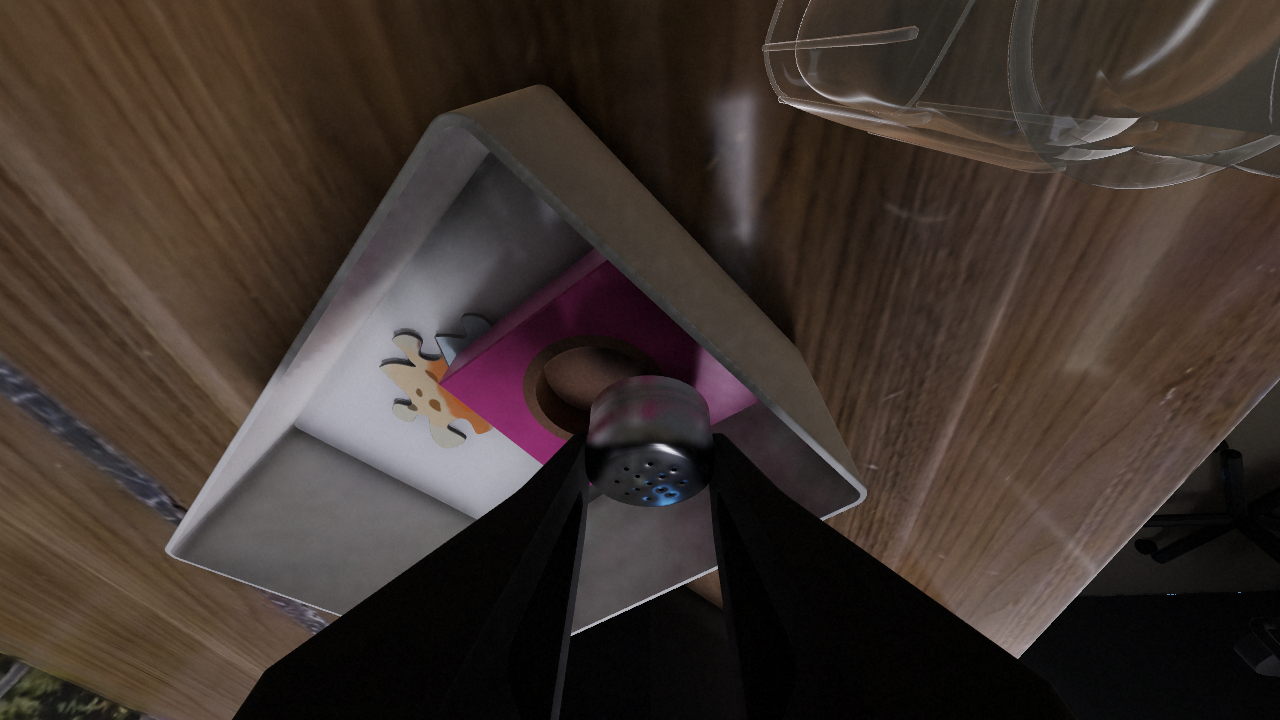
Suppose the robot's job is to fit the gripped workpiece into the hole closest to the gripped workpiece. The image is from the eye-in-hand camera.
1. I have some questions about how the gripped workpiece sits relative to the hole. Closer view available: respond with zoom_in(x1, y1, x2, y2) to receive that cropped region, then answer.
zoom_in(410, 100, 820, 510)
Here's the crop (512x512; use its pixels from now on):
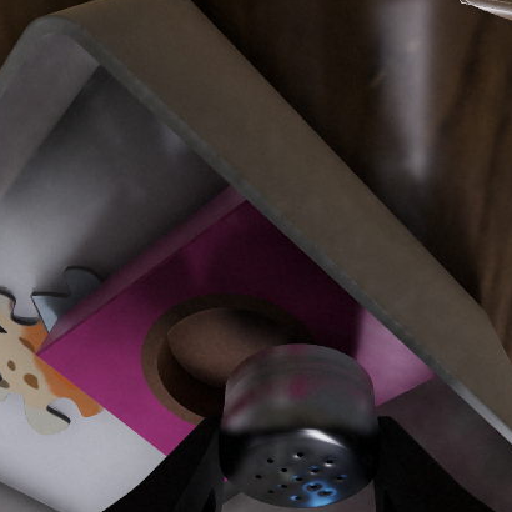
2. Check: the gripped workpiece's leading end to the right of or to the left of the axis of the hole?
Right
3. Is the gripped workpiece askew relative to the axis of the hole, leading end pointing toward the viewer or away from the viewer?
Toward
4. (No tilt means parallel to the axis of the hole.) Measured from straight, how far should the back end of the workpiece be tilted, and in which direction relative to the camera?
7.6°, toward the camera
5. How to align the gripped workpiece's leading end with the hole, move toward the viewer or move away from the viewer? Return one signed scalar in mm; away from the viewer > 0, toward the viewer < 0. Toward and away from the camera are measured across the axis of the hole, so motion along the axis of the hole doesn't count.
4.0
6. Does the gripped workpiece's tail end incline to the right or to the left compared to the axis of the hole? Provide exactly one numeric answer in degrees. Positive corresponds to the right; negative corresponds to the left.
0.8
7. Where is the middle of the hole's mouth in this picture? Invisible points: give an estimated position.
[232, 370]
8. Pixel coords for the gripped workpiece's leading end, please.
[299, 395]
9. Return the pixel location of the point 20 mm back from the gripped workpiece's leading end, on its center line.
[299, 473]
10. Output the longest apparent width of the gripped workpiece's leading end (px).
148 px
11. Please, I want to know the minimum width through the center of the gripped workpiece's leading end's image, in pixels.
95 px
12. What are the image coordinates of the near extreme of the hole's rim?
[234, 308]
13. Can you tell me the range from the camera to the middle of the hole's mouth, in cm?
13.4 cm
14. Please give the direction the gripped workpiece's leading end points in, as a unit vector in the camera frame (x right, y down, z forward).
[0.02, -0.68, 0.73]
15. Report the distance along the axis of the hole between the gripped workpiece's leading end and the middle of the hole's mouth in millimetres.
11.5 mm
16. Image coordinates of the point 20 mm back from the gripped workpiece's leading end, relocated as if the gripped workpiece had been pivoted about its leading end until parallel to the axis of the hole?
[299, 465]
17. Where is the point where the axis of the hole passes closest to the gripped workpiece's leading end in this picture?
[227, 402]
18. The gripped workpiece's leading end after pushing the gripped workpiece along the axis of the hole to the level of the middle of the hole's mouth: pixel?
[299, 362]
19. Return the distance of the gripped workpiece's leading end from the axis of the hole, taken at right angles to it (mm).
16.7 mm
